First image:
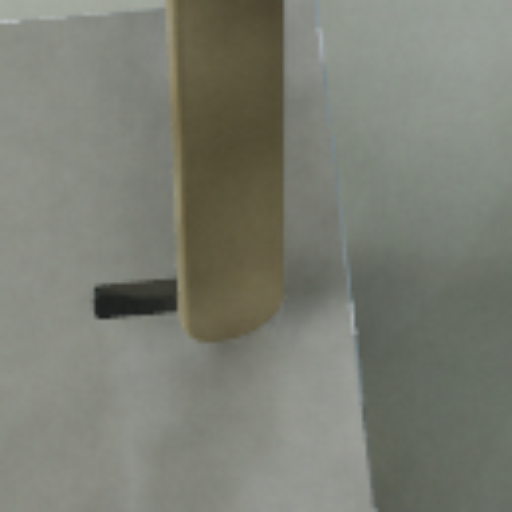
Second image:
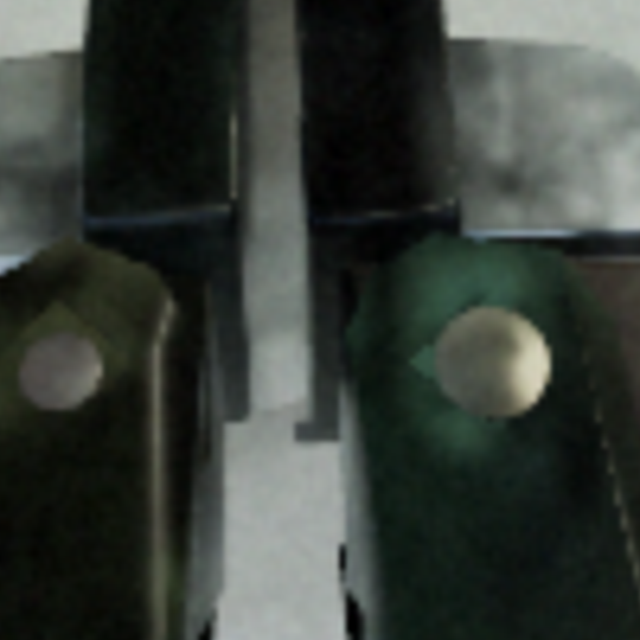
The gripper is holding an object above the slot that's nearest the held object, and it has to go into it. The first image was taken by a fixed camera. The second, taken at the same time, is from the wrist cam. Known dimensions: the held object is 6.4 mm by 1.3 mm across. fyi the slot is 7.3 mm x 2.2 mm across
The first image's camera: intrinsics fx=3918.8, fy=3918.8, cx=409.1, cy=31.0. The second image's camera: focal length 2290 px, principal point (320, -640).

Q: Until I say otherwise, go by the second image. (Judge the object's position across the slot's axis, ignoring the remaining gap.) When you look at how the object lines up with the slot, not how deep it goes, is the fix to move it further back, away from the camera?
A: No
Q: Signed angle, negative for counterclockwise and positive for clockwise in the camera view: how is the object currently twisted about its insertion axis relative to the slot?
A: -14°
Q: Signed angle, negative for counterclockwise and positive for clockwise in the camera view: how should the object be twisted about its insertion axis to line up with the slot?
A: 14°
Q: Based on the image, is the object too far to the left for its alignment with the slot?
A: Yes
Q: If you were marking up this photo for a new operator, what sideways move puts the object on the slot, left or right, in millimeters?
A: Right, 4.6 mm
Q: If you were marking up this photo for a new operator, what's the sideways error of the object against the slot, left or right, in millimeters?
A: Left, 4.6 mm
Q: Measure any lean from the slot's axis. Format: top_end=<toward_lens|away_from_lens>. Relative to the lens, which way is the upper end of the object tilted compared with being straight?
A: top_end=toward_lens
